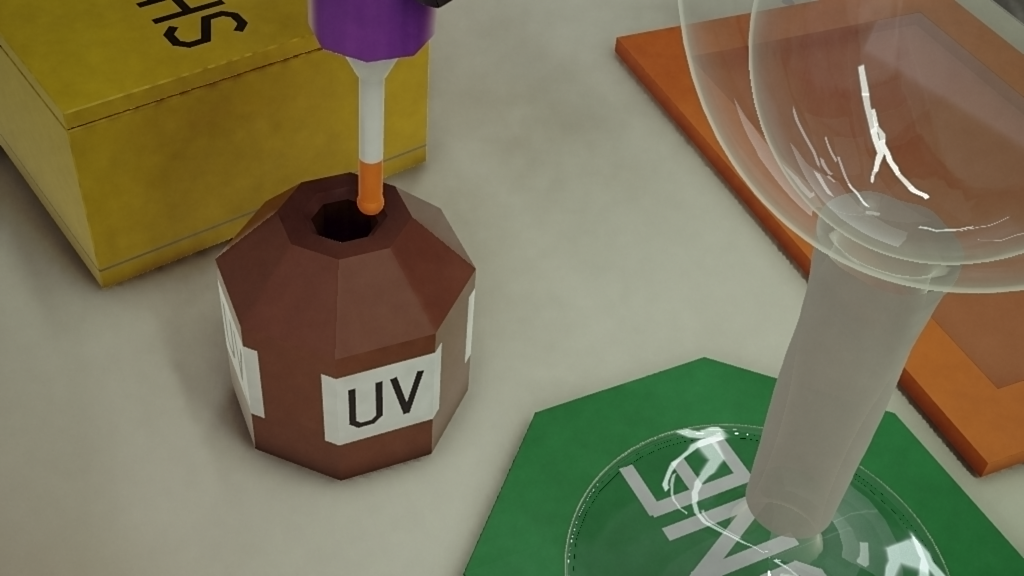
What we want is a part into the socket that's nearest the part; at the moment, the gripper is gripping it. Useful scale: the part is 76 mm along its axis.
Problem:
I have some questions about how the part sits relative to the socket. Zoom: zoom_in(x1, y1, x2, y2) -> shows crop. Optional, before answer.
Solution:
zoom_in(190, 40, 450, 300)
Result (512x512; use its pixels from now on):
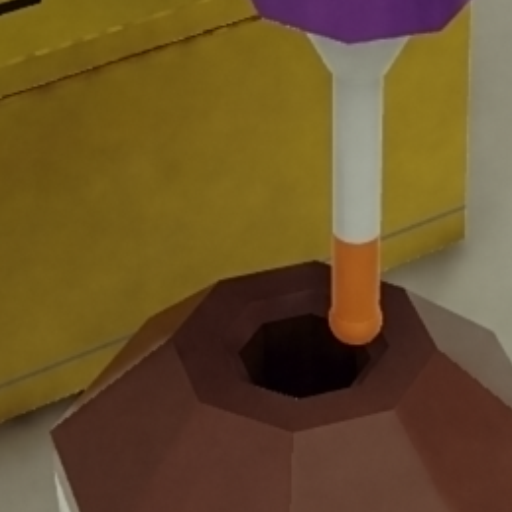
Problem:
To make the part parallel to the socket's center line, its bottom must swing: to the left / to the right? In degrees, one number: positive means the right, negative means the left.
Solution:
1.2
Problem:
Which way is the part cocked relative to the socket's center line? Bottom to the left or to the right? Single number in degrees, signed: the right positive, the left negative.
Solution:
-1.2
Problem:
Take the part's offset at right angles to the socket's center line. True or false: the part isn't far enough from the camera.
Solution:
True
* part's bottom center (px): (355, 339)
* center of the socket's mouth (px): (304, 343)
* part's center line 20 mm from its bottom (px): (357, 150)
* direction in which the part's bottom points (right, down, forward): [-0.09, 0.73, 0.67]
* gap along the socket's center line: 2.9 mm
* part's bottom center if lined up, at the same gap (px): (303, 318)
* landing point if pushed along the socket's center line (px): (355, 363)
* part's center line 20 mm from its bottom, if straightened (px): (352, 153)
